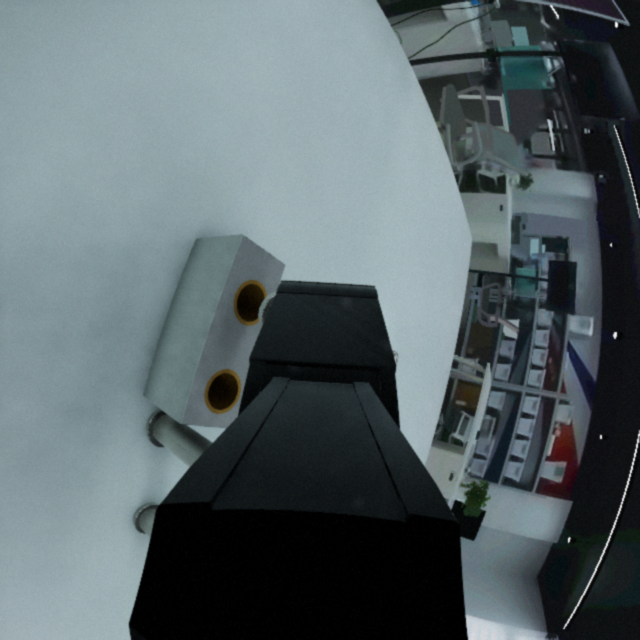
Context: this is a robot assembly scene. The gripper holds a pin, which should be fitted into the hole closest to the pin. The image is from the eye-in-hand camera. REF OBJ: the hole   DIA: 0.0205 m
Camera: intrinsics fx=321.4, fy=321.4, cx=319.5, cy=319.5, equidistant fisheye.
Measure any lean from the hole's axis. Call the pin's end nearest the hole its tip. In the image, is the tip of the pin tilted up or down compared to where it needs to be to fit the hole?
up

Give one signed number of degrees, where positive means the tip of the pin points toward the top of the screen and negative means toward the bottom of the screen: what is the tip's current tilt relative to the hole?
12.8

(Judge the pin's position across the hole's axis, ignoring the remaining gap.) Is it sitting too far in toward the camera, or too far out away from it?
Too far in toward the camera

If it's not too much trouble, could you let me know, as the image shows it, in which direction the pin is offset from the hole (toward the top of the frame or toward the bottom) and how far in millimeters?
Toward the bottom of the frame, 2.0 mm

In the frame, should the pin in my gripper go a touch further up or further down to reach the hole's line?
up
